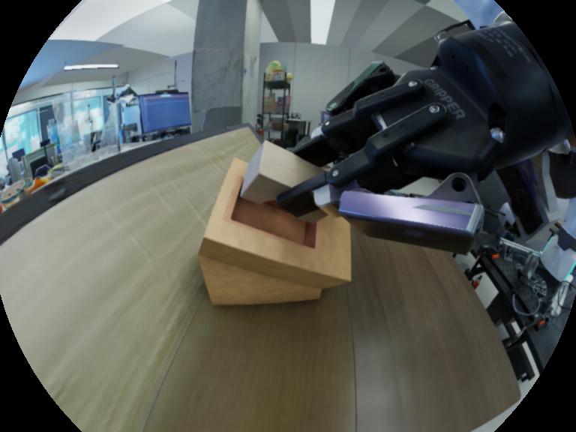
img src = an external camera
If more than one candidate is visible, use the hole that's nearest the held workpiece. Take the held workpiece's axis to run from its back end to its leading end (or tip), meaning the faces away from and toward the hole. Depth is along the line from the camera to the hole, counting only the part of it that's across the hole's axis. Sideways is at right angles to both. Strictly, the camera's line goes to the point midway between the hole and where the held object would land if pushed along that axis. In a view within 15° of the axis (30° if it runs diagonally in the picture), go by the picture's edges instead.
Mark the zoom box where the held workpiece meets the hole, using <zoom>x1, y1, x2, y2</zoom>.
<zoom>210, 120, 370, 280</zoom>
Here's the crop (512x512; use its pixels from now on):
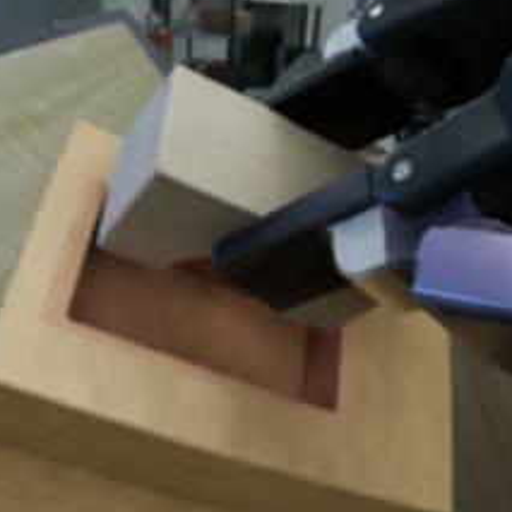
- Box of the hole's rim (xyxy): [64, 192, 343, 414]
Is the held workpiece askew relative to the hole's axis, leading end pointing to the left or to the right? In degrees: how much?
Left, 4°
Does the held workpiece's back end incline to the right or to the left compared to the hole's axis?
Right
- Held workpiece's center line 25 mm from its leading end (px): (291,184)
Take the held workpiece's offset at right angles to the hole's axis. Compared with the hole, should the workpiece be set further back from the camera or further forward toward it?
Further forward
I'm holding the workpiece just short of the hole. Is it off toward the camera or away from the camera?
It's off away from the camera.
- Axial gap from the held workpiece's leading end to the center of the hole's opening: 5.3 mm
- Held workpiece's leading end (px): (227,241)
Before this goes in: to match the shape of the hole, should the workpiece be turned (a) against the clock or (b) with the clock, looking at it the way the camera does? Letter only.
b
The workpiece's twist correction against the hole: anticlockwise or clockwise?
The twist correction is clockwise.
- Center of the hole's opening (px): (221,304)
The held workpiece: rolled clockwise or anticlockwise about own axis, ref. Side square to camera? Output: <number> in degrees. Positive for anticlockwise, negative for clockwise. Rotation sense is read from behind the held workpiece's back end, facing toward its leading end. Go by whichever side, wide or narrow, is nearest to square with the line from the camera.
+34
